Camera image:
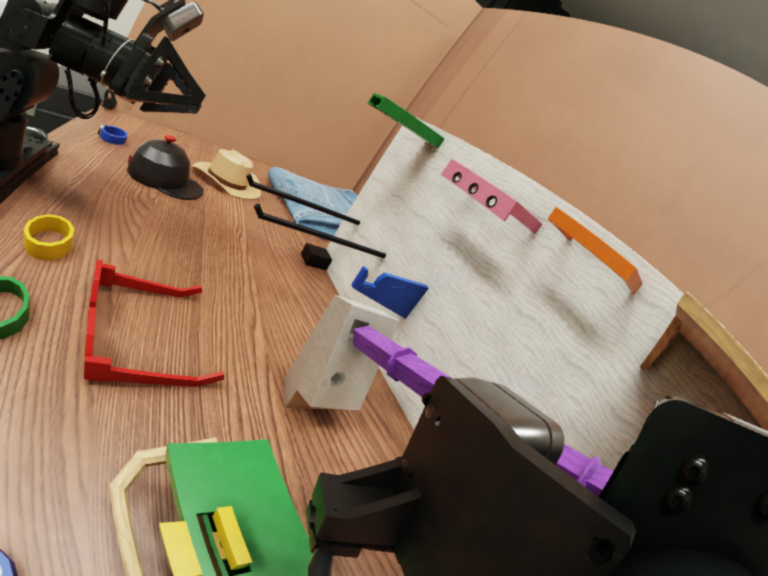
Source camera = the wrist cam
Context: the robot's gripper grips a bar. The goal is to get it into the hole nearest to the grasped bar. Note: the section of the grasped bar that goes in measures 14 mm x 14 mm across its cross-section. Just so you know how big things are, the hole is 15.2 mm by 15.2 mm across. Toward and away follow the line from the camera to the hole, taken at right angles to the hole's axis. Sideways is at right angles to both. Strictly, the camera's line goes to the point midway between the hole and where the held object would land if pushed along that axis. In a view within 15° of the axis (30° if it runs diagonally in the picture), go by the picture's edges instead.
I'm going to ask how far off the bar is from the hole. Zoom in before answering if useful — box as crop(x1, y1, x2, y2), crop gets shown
crop(320, 290, 420, 390)
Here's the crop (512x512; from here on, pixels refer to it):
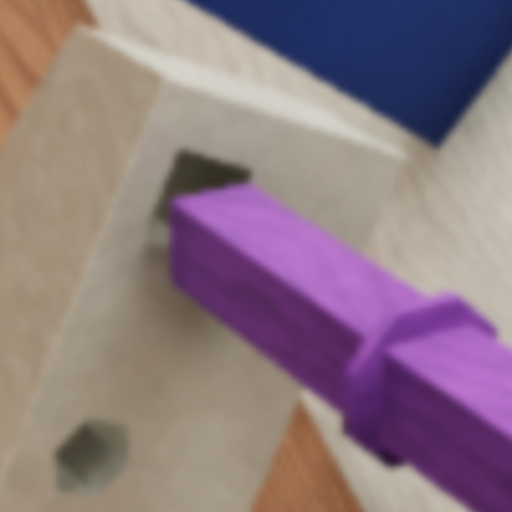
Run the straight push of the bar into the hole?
No. Tilt the bar's back end 4° away from the viewer, pivoting on its leading end. Turn it 26° clockwise, as seen from its back end. Shift the bar 3 mm toward the top of the picture and 2 mm toward the viewer. Then guide it straight in.
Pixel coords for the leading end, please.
(210, 232)
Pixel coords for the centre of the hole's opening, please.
(198, 204)
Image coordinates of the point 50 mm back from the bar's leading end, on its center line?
(399, 365)
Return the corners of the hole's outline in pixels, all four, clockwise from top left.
(179, 148), (253, 170), (216, 258), (141, 240)
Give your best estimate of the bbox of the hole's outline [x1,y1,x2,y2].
[141, 148, 253, 258]
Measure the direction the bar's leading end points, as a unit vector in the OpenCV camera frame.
[-0.55, -0.24, 0.80]
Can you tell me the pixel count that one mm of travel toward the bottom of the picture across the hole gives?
6.5
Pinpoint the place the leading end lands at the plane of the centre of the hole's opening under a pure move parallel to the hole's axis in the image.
(198, 224)
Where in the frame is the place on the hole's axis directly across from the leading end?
(209, 212)
